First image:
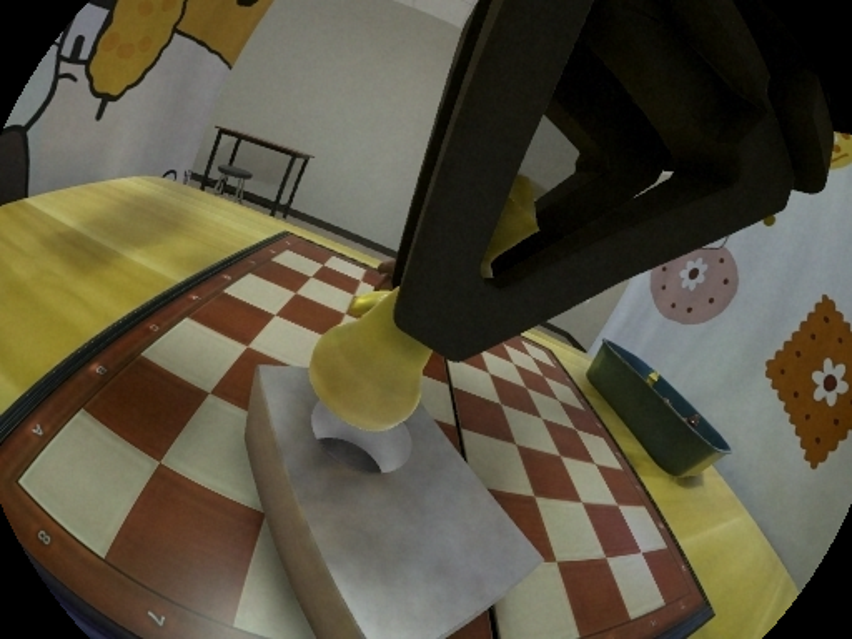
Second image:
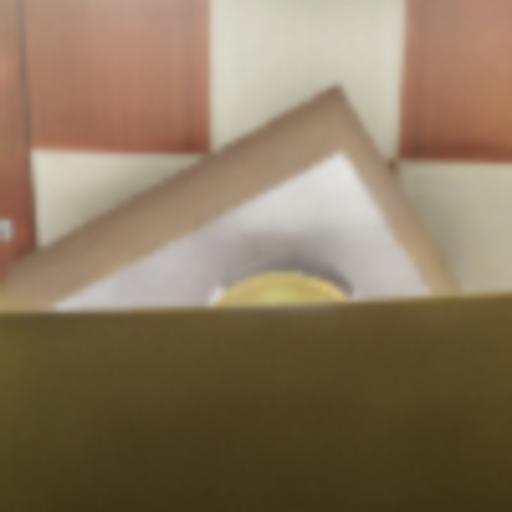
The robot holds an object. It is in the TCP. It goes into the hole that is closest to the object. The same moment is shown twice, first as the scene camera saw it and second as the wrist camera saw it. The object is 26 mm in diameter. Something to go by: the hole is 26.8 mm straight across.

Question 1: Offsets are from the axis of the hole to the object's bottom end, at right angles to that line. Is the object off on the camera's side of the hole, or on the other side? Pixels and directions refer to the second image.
the camera's side

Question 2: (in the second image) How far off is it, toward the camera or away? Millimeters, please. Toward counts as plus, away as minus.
+6.0 mm

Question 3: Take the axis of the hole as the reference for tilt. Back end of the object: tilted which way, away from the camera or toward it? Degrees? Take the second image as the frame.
Away from the camera, 12°

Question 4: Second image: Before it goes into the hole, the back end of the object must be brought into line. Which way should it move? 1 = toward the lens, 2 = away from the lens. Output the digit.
1
